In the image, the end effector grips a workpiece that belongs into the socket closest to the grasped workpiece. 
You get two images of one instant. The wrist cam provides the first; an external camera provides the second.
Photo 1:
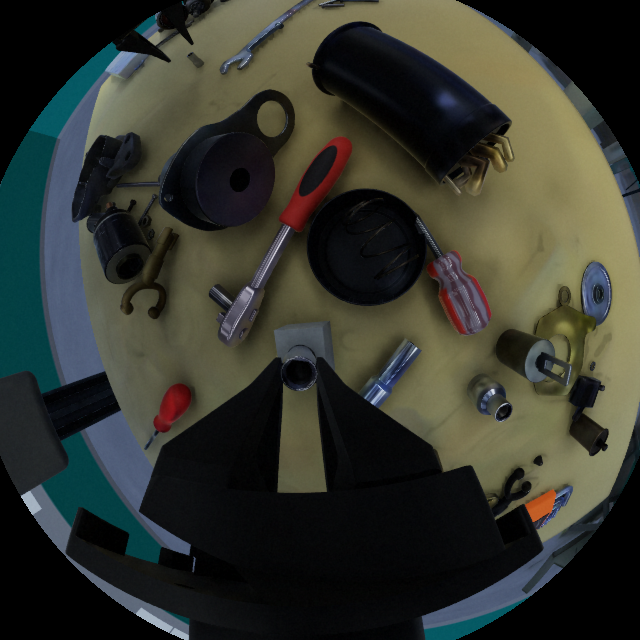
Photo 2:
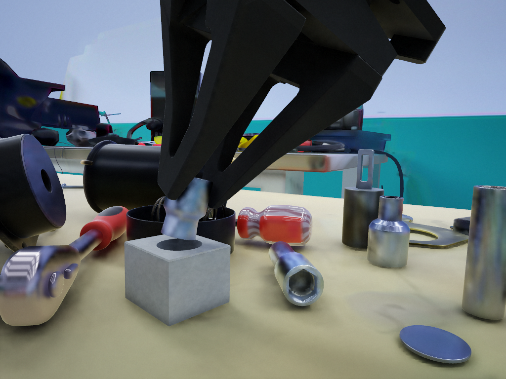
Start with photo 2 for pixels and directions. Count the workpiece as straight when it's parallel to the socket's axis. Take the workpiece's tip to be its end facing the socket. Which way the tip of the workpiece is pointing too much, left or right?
It points too much to the left.
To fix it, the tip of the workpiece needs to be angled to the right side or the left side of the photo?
It needs to be angled to the right side.
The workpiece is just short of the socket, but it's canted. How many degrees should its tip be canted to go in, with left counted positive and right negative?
-14°
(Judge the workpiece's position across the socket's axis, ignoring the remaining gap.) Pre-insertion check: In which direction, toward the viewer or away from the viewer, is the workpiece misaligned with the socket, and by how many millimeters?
Away from the viewer, 2 mm
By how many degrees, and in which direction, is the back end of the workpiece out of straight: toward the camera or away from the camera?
6°, away from the camera
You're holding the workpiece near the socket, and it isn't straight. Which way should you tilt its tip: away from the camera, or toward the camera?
away
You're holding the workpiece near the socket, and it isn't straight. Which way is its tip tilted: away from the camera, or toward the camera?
toward
